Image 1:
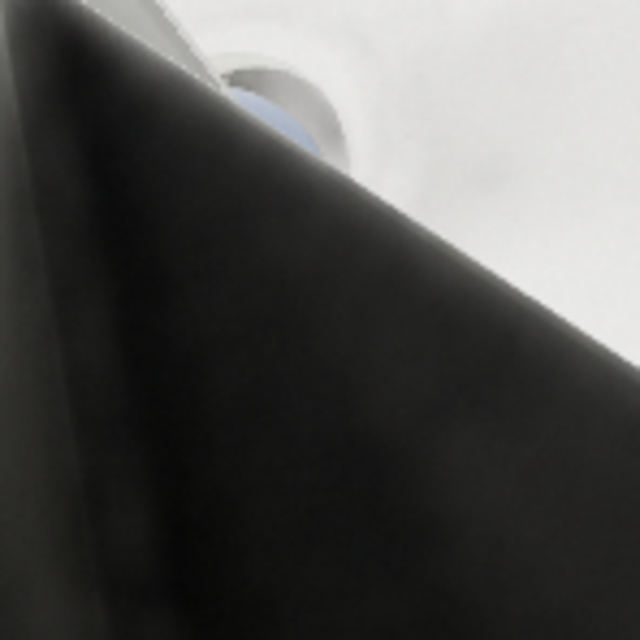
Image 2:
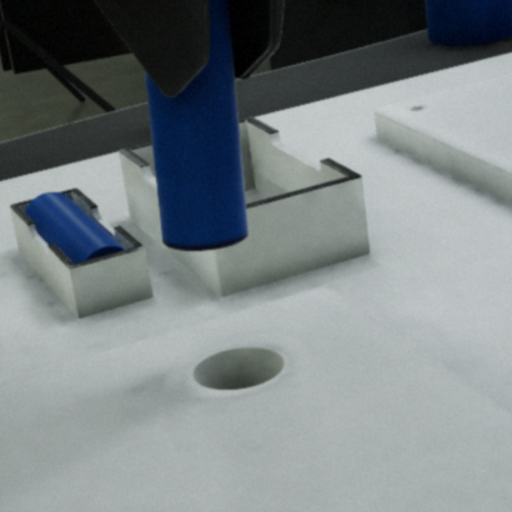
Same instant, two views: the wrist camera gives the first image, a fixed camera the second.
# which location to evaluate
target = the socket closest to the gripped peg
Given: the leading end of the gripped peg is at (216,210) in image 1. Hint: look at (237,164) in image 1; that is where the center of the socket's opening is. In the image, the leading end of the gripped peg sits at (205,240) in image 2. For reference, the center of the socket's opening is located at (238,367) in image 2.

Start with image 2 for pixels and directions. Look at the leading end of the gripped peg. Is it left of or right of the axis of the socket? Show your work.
Leading end at (205,240), socket at (238,367)
Gap along the axis ≈ 25.1 mm
Pushed straight in, it lands at (224,361)
Its miss has a component of 12.9 px left
Scale that way ≈ 5.27 px/mm
Offset = 12.9 / 5.27 = 2.4 mm
Final answer: left

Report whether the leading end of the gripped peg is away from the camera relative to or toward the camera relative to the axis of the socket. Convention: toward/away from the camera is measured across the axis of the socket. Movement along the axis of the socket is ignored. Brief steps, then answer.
Leading end at (205,240), socket at (238,367)
Gap along the axis ≈ 25.1 mm
Pushed straight in, it lands at (224,361)
Its miss has a component of 8.0 px away from the camera
Scale that way ≈ 2.3 px/mm
Offset = 8.0 / 2.3 = 3.5 mm
Final answer: away

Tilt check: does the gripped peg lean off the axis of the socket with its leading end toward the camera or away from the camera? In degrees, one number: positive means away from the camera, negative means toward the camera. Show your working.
If it were straight, the gripped peg would be seen about 69° from end-on
It's seen about 75° from end-on
Its tail end leans 75 - 69 = 6° away from the camera, so its leading end points toward the camera
Final answer: -6

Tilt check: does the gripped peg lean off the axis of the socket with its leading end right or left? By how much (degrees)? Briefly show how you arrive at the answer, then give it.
Leading end at (205,240)
20 mm back along its center line: (195,133)
If it were straight, that would be at (190,136)
The difference has a component of 6.0 px right
At about 5.56 px/mm, that's 6.0 / 5.56 = 1.1 mm
Its tail end leans asin(1.1 / 20) = 3° that way, so its leading end points left
Final answer: left, 3°
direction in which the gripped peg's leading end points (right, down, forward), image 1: [0.23, 0.08, 0.97]
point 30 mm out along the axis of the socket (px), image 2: (216,220)
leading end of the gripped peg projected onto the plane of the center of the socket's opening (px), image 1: (260,214)

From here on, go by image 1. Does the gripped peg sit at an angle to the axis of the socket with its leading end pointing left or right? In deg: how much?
right, 4°

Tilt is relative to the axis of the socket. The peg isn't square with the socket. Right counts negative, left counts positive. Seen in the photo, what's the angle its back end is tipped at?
4°
